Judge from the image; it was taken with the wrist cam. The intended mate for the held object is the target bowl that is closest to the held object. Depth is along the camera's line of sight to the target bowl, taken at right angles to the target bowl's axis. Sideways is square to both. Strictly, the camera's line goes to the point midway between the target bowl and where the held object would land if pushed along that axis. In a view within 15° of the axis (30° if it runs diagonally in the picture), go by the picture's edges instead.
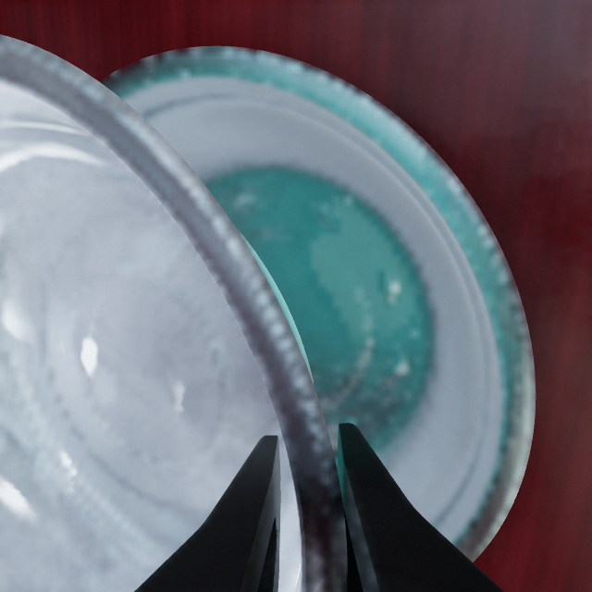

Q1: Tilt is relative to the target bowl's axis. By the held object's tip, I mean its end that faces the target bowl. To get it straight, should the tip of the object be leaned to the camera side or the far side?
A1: Lean it 2° to the far side.

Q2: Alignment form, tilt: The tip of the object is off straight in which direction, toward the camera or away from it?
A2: The tip is off straight by 2° toward the camera.

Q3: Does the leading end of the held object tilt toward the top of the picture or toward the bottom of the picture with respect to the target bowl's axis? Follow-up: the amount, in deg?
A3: down, 3°

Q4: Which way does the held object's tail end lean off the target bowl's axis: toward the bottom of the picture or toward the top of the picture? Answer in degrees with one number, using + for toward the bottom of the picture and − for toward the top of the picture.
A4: -3

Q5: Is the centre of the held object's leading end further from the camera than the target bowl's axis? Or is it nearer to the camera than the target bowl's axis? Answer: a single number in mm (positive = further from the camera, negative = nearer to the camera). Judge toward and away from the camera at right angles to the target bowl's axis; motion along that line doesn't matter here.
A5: 11

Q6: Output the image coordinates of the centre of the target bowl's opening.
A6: [214, 368]

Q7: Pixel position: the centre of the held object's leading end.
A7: [145, 368]

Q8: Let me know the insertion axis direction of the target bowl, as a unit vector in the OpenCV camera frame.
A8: [0.44, -0.27, 0.85]

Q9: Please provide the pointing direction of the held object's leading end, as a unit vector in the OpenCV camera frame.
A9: [0.49, -0.25, 0.83]

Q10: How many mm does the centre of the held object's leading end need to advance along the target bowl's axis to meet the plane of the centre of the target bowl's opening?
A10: 13 mm

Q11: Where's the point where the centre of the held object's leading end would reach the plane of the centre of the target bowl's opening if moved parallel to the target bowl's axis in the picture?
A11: [173, 352]
